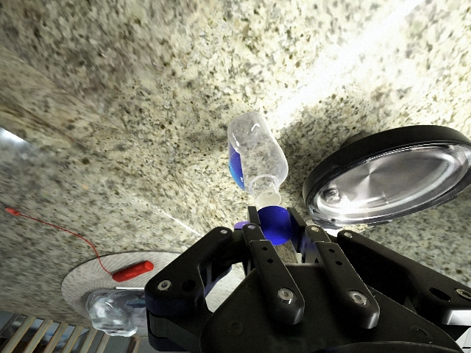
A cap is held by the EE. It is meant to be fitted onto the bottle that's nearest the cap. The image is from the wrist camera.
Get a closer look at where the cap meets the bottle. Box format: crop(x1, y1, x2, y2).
crop(220, 170, 320, 270)
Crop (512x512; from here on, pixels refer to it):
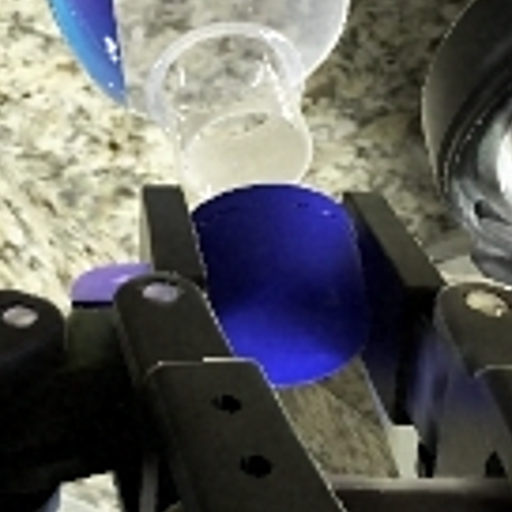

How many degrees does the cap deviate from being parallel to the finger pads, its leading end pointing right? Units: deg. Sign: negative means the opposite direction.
0

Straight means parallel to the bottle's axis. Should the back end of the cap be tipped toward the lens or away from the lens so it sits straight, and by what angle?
Toward the lens, 4°

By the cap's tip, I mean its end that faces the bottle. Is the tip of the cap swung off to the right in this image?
Yes.

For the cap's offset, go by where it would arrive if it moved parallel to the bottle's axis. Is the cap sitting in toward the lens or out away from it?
out

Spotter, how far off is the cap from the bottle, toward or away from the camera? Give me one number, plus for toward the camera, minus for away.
-2 mm
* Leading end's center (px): (263, 240)
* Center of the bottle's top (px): (244, 158)
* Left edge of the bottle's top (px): (177, 175)
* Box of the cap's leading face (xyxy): [175, 182, 353, 292]
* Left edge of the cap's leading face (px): (177, 254)
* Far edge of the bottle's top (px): (257, 205)
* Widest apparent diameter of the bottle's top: 138 px
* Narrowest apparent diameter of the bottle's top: 99 px
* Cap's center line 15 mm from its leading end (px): (275, 318)
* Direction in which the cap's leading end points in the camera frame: [0.03, -0.64, 0.76]
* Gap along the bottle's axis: 18 mm
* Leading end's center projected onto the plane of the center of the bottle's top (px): (243, 167)
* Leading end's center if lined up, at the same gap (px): (265, 231)
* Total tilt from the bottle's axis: 7 deg
